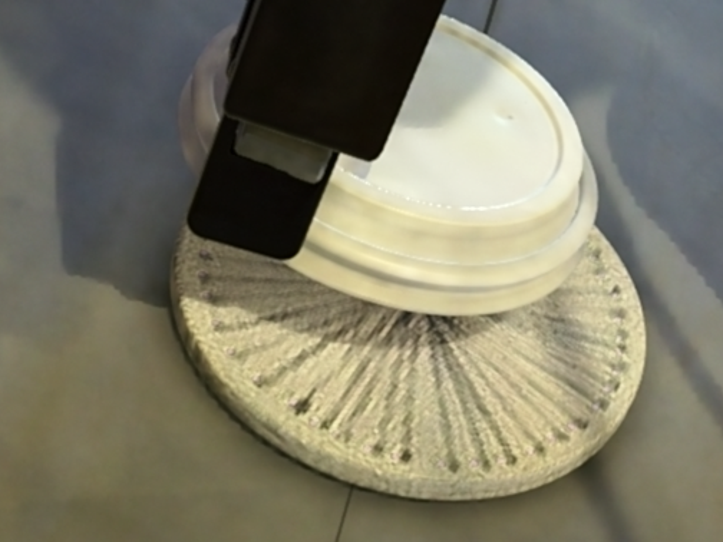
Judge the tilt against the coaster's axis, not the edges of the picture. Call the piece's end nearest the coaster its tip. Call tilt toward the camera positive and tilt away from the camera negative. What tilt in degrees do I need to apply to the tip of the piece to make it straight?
-6°
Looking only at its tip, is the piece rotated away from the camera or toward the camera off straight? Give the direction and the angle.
Toward the camera, 6°
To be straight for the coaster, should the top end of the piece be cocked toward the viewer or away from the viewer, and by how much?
Toward the viewer, 6°
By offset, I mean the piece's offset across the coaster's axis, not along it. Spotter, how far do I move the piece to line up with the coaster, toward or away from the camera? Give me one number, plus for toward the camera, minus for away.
+8 mm
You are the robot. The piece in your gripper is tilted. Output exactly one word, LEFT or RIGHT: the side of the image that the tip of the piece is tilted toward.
LEFT
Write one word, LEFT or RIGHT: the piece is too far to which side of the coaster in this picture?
LEFT
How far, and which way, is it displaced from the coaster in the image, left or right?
14 mm left
